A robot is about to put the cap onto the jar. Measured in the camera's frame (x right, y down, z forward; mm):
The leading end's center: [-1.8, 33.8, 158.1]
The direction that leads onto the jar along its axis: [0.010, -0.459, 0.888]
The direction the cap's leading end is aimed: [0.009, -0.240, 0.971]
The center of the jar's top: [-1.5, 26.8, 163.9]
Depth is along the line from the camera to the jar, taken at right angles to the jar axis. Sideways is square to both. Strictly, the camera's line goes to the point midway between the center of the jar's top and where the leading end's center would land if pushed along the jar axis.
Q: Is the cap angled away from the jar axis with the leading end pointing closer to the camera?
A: No

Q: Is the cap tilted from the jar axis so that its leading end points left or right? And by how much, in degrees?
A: Right, 0.4°

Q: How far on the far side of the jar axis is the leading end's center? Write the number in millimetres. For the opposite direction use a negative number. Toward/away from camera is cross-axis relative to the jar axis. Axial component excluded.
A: +4
